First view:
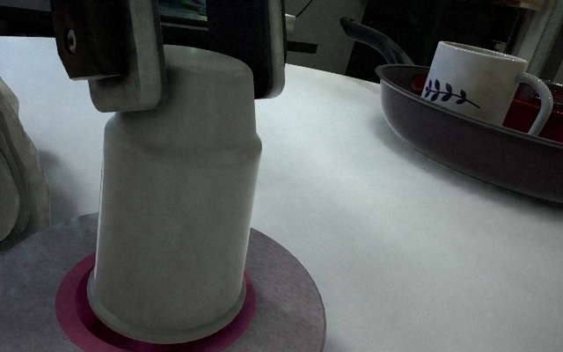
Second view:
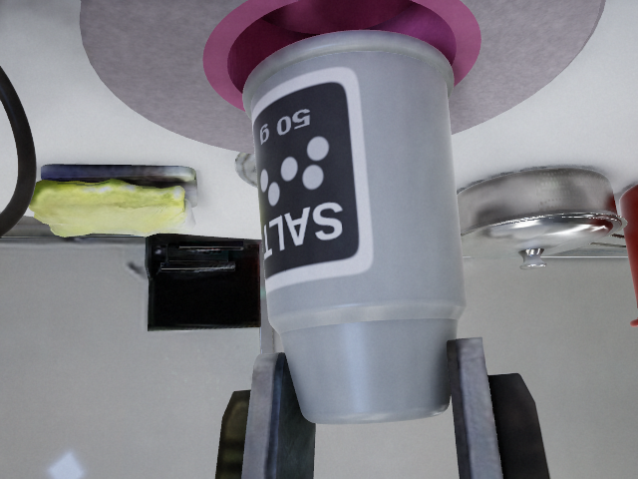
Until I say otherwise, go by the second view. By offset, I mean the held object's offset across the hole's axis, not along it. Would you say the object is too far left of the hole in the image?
No

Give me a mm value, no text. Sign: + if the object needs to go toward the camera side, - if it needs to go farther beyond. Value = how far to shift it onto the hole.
3.4

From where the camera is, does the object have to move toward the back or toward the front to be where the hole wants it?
front
